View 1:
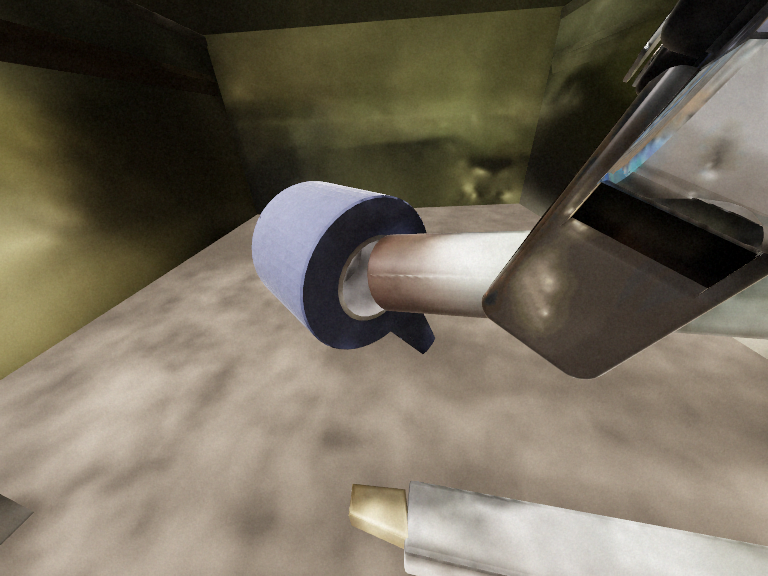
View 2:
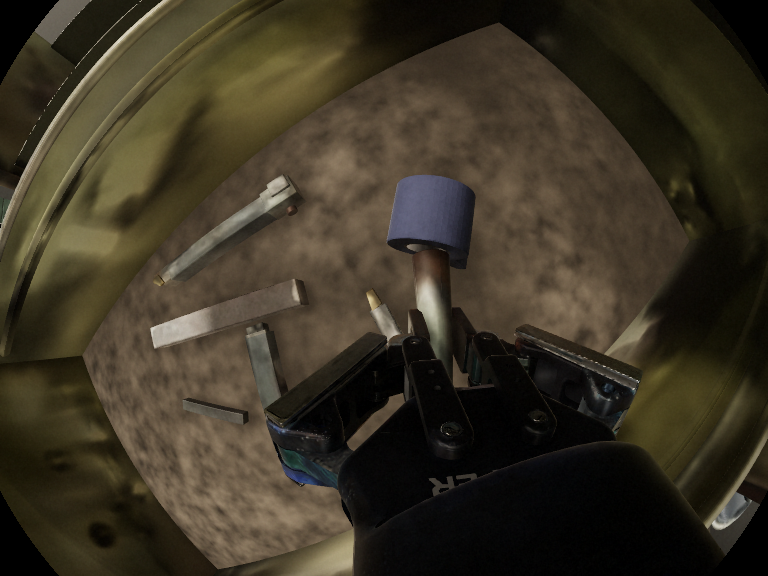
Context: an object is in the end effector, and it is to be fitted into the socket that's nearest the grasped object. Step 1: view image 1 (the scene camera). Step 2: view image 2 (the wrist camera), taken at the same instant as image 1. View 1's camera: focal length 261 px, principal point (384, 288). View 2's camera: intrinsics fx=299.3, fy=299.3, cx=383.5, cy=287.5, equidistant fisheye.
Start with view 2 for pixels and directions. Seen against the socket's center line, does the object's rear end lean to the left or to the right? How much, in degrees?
13 degrees right
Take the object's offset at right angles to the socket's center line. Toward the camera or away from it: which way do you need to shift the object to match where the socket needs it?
Away
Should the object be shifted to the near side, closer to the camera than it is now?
No
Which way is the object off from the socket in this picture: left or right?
right
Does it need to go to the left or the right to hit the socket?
left
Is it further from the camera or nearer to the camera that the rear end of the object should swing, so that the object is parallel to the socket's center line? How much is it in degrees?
14 degrees further
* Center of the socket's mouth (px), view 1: (377, 279)
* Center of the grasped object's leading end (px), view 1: (392, 273)
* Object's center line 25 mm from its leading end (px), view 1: (474, 275)
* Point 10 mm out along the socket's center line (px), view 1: (399, 291)
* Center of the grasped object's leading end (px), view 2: (430, 257)
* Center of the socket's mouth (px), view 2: (427, 249)
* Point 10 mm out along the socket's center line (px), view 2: (424, 266)
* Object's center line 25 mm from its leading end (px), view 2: (433, 297)
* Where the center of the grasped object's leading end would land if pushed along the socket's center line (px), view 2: (431, 249)
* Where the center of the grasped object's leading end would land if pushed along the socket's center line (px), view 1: (382, 268)
